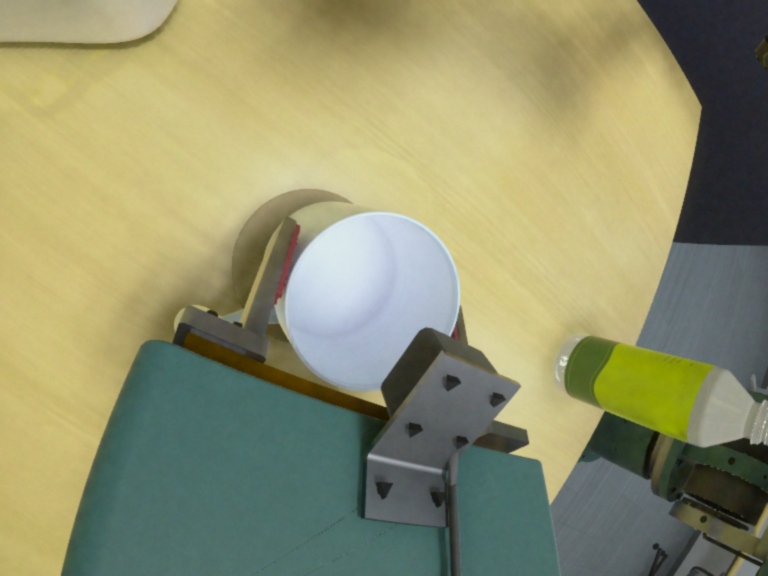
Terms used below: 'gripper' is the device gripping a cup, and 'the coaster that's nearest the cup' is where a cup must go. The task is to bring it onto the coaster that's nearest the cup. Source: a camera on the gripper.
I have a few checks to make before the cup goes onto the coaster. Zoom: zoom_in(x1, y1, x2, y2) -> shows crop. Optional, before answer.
zoom_in(190, 130, 470, 410)
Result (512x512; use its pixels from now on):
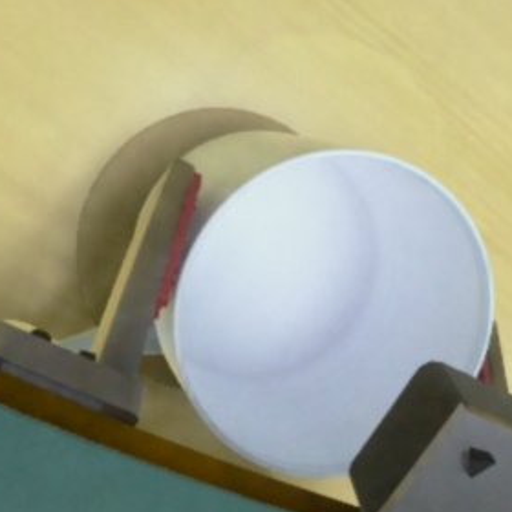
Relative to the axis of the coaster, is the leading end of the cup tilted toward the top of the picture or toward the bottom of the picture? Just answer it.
up
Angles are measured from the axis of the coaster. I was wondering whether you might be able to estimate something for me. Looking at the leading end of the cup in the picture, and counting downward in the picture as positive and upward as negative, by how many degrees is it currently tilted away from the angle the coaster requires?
-6°
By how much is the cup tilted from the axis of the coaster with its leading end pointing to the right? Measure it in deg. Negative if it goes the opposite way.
3
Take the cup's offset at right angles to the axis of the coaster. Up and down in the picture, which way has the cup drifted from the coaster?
Down
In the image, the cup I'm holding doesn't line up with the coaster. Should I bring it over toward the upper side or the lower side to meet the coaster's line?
upper
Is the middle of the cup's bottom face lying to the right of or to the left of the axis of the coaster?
right
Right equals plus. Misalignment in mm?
11.2 mm
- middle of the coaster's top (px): [221, 252]
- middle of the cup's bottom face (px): [257, 257]
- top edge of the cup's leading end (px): [260, 130]
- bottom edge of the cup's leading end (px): [257, 377]
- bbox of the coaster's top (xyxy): [76, 107, 355, 394]
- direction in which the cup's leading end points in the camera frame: [-0.34, -0.20, 0.92]
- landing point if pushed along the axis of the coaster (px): [252, 256]
